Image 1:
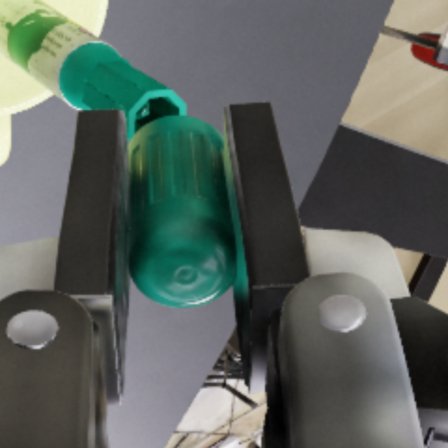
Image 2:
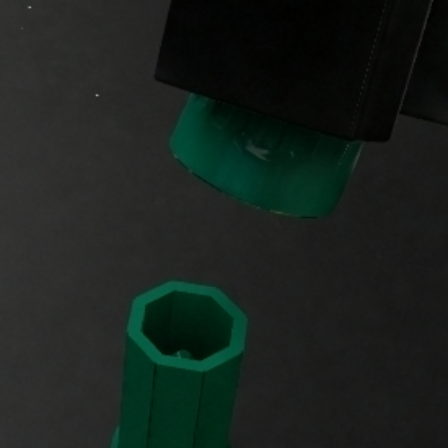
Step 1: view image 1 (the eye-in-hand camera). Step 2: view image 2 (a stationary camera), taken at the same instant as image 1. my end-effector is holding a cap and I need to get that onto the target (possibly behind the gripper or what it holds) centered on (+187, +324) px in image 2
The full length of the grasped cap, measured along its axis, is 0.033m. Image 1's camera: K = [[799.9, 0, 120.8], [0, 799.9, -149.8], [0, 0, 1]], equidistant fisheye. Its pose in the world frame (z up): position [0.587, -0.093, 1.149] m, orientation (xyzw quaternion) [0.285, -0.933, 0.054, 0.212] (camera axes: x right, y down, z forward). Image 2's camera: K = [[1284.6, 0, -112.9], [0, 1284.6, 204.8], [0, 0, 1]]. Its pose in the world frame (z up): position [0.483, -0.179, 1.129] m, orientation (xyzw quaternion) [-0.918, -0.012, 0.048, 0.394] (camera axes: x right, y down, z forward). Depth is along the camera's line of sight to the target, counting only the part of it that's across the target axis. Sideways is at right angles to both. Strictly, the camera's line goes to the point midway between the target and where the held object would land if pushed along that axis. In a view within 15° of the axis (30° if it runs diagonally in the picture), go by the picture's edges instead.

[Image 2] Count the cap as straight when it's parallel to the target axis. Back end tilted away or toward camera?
away
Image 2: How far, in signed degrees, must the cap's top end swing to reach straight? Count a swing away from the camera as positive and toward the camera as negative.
-22°
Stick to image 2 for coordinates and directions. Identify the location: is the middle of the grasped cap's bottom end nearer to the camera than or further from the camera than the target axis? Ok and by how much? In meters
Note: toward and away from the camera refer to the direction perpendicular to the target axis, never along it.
further, 0.0044 m
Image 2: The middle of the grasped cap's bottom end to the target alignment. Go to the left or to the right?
left
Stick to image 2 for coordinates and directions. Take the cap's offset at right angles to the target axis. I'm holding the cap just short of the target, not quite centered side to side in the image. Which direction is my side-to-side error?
Rightward.
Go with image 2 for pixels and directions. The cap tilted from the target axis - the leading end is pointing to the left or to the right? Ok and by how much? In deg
left, 15°
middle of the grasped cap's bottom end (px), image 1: (177, 160)
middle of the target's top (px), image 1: (157, 120)
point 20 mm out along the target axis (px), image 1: (213, 156)
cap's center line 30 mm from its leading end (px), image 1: (185, 260)
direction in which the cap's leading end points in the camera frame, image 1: [0.03, -0.08, 1.00]
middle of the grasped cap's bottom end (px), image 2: (250, 175)
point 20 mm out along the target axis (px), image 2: (204, 188)
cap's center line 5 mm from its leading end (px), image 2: (271, 130)
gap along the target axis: 0.0185 m
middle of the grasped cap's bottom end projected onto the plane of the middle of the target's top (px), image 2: (230, 300)
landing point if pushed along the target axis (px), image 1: (128, 125)
